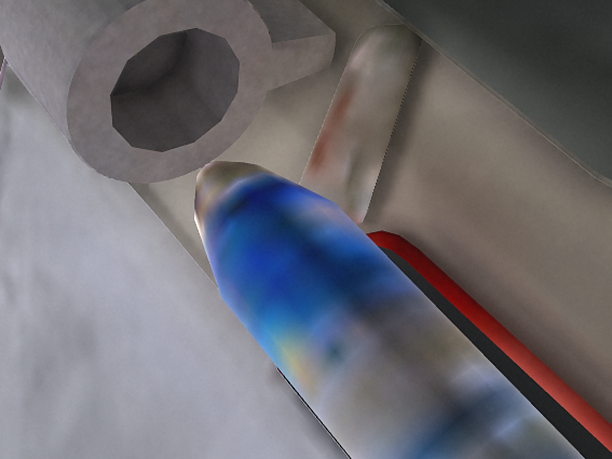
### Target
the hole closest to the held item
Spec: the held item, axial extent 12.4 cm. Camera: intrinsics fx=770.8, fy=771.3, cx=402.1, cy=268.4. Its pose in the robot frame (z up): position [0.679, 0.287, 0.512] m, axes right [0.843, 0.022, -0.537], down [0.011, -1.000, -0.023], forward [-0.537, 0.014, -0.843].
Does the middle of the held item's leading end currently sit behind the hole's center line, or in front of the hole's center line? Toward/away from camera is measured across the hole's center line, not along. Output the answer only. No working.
Behind
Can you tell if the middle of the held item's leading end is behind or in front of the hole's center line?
Behind
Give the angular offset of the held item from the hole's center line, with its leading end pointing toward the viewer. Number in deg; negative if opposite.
0.2
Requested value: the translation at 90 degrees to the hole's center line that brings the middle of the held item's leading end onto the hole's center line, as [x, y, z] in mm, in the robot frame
[4.2, 4.9, 1.3]
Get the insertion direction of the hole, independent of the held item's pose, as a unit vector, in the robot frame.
[-0.76, 0.65, 0.00]
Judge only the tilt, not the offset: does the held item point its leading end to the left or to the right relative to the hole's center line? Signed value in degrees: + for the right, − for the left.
-0.6
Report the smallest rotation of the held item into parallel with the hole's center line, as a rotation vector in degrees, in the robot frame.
[0, 0, 0]
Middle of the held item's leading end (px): [211, 174]
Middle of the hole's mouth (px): [178, 93]
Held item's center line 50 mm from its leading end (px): [393, 378]
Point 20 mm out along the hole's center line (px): [238, 160]
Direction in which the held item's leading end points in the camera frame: [-0.64, -0.65, 0.41]
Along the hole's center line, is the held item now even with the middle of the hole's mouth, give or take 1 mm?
No
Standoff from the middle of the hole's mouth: 15.3 mm
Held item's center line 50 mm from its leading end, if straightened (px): [390, 380]
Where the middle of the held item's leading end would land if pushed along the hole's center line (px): [167, 124]
